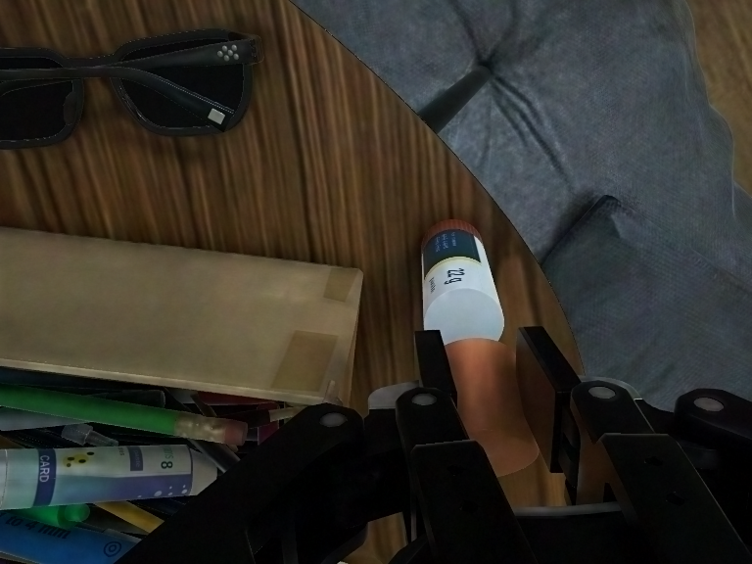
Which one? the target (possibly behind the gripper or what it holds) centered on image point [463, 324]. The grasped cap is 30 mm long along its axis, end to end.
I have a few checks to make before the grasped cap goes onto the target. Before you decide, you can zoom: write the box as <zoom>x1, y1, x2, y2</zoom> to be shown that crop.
<zoom>300, 210, 590, 500</zoom>
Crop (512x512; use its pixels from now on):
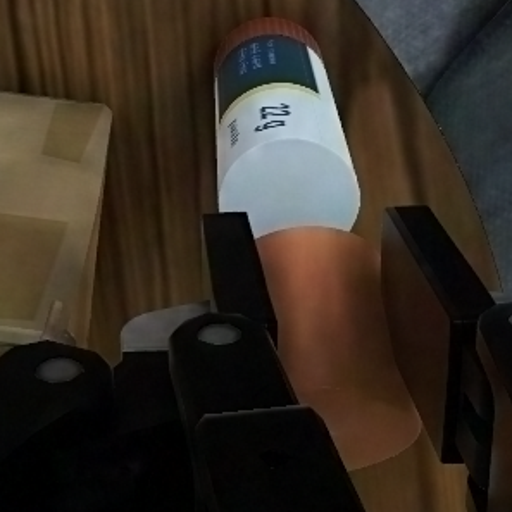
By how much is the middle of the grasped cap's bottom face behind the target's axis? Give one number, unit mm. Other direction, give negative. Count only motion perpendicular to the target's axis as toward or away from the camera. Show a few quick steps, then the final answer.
Leading end at (300,277), target at (288,202)
Gap along the axis ≈ 26.7 mm
Pushed straight on, it lands at (289,203)
Its miss has a component of 1.7 px away from the viewer
Scale that way ≈ 4.65 px/mm
Offset = 1.7 / 4.65 = 0.4 mm
Answer: 0.4
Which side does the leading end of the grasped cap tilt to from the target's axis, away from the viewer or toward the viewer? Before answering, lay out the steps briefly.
If it were straight, the grasped cap would be seen about 32° from end-on
It's seen about 54° from end-on
Its back end leans 54 - 32 = 22° away from the viewer, so its leading end points toward the viewer
Answer: toward
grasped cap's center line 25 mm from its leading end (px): (322,409)
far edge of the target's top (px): (298,263)
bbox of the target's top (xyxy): [219, 139, 360, 263]
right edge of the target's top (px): (360,192)
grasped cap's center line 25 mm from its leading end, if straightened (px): (313,367)
